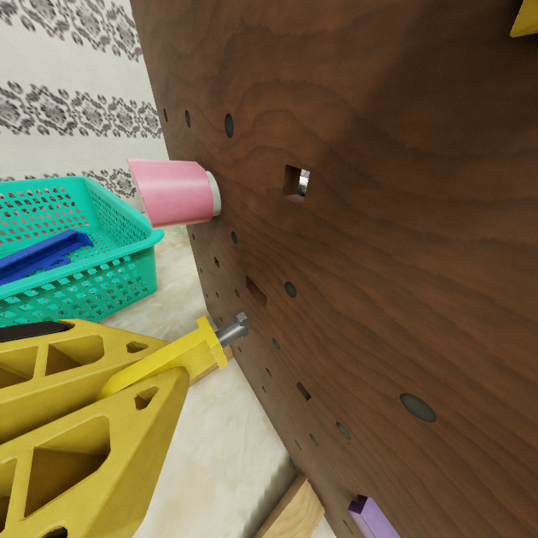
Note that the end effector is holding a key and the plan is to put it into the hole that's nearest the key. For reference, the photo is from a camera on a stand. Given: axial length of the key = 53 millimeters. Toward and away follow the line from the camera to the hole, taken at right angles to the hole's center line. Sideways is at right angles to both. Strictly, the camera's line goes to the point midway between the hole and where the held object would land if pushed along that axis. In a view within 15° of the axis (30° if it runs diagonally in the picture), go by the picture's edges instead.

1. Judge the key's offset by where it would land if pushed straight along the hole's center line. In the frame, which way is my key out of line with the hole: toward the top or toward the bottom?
bottom
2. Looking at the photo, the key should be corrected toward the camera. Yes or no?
Yes
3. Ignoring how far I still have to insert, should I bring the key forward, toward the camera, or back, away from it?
I should bring it forward.
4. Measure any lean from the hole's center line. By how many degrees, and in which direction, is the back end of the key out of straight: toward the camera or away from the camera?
3°, away from the camera
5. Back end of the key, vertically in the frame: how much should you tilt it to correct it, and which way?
2°, up
